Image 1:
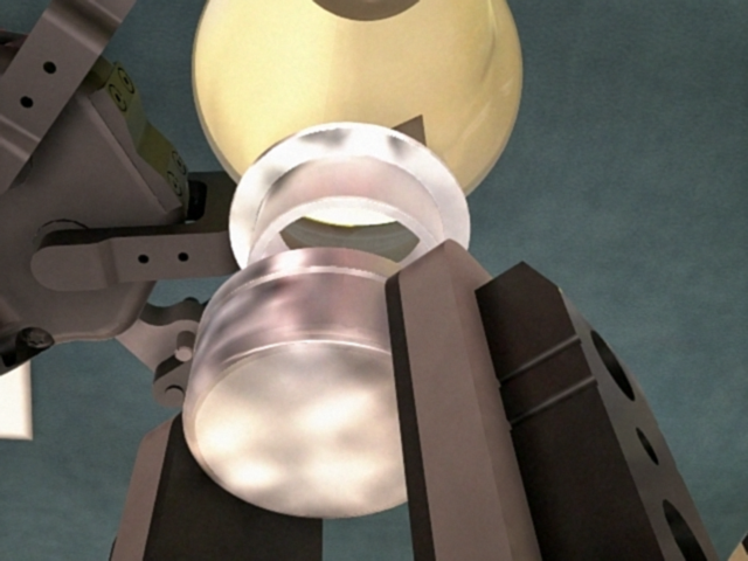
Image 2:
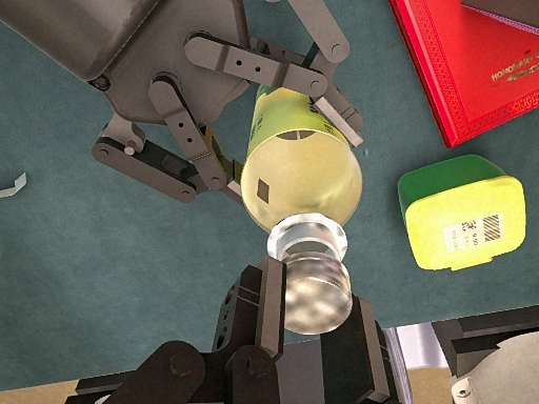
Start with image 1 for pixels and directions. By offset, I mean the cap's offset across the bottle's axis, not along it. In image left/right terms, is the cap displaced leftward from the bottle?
Yes

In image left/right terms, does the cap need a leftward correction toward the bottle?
No

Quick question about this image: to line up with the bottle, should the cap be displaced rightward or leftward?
It should be displaced rightward.
